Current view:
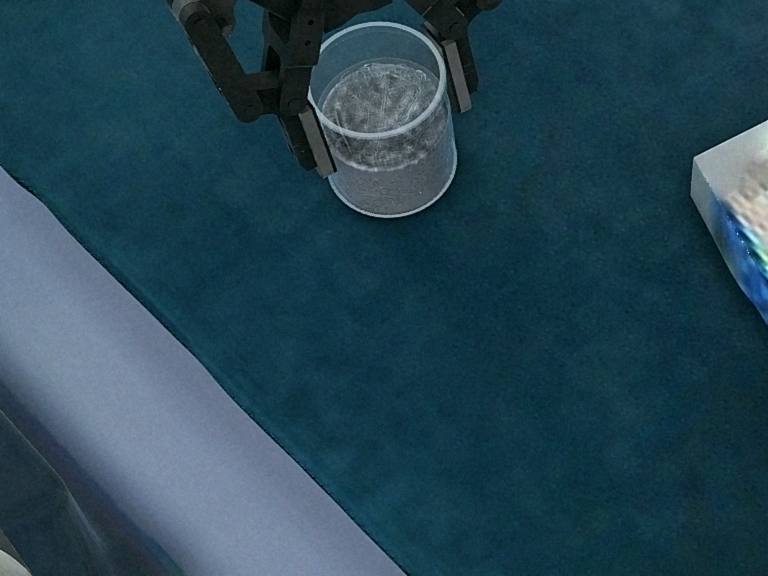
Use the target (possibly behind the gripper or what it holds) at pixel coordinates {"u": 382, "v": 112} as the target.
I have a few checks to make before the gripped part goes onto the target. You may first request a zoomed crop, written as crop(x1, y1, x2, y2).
crop(280, 0, 510, 230)
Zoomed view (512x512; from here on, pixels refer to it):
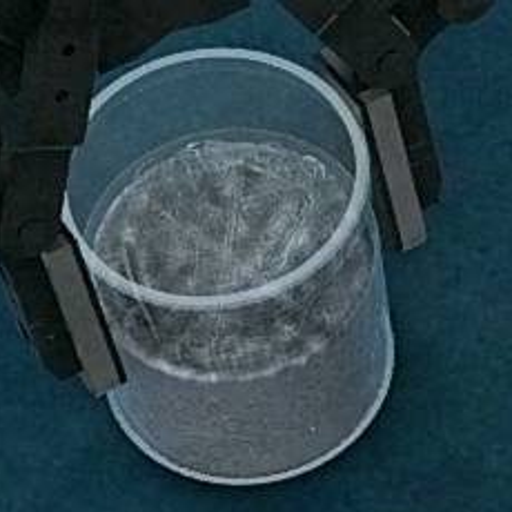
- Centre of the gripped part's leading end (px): (214, 196)
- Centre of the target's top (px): (228, 250)
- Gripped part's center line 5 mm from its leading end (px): (211, 181)
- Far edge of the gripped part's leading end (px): (191, 71)
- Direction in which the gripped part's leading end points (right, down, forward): [0.09, 0.49, 0.87]
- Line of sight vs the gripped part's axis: 35°
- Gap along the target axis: 15.3 mm
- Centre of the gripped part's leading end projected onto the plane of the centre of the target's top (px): (222, 240)
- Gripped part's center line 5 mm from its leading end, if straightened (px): (211, 181)
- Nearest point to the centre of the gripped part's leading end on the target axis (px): (220, 206)
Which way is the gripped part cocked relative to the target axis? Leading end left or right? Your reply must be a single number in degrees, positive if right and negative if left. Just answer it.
0
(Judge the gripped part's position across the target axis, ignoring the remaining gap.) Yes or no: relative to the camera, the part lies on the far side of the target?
Yes
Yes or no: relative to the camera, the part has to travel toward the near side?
Yes
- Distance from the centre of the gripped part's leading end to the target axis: 2.6 mm
